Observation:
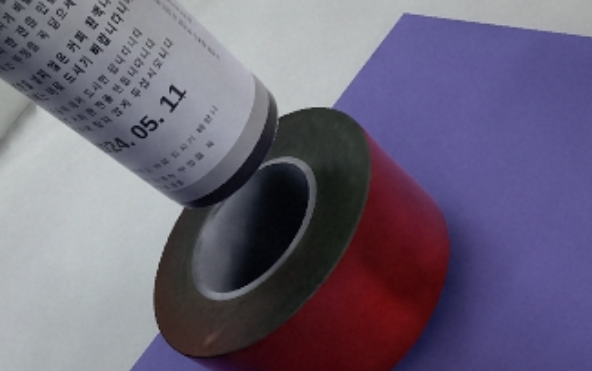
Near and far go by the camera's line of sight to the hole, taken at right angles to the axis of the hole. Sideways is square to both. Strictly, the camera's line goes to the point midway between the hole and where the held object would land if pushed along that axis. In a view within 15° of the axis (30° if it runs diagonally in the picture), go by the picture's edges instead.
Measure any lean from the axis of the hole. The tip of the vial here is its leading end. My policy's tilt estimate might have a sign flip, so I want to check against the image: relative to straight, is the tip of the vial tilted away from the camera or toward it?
The tip is tilted away from the camera.

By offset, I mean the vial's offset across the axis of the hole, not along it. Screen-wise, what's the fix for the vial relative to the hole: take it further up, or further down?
Take it further down on the screen.

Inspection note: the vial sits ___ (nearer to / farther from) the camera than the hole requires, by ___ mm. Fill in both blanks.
Nearer to, 2.8 mm

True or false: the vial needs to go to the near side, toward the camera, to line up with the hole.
False
